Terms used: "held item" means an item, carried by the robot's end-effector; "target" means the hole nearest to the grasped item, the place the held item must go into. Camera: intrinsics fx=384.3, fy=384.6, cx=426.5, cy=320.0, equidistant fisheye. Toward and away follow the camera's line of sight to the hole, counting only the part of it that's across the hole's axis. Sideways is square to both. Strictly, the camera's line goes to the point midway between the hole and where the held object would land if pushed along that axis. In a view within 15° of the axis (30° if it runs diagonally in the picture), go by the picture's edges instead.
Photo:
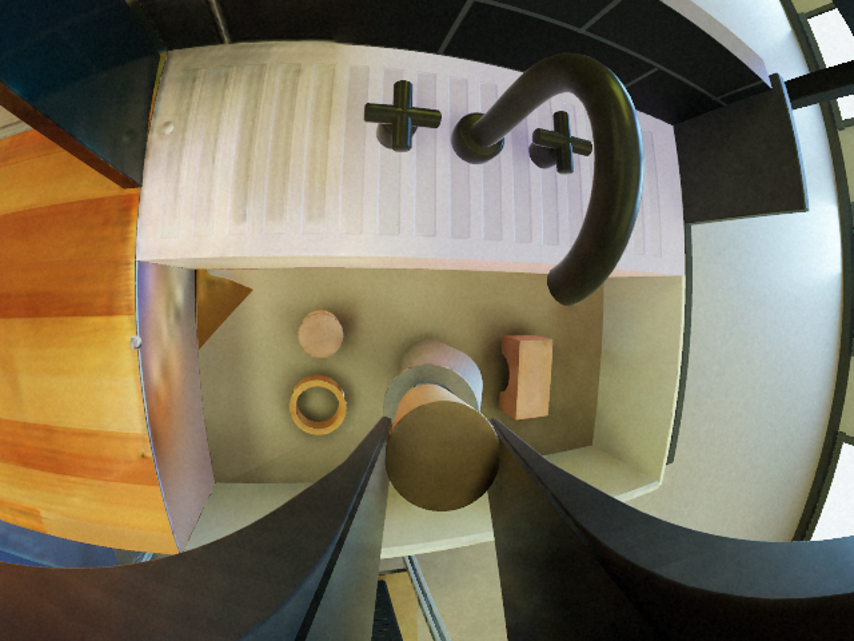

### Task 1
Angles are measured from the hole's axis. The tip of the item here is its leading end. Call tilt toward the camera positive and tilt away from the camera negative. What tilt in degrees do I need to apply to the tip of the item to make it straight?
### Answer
+15°
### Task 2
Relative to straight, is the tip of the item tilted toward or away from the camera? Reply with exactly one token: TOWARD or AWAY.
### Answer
AWAY
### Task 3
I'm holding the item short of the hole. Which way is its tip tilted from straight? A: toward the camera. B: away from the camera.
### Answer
B
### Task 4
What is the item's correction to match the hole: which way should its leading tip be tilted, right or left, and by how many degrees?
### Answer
Right, 6 degrees
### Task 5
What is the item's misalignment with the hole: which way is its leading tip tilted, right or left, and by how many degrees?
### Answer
Left, 6 degrees
